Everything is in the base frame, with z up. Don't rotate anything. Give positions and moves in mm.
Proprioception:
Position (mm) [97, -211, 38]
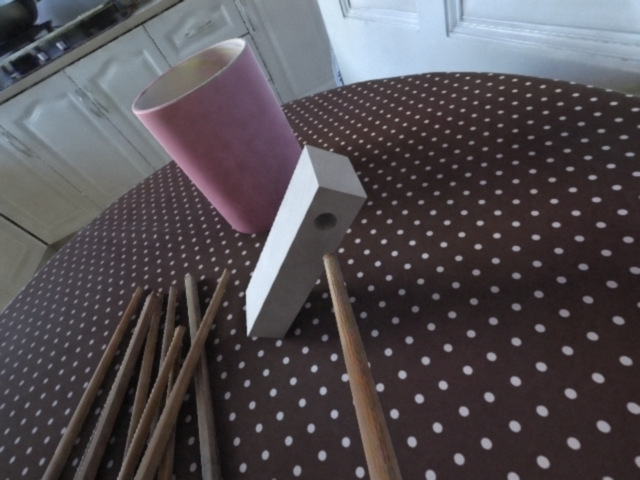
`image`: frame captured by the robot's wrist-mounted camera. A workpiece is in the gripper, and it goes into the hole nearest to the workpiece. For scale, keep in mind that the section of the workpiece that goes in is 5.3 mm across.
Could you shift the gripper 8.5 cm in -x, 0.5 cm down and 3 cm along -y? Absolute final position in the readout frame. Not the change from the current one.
[12, -241, 33]
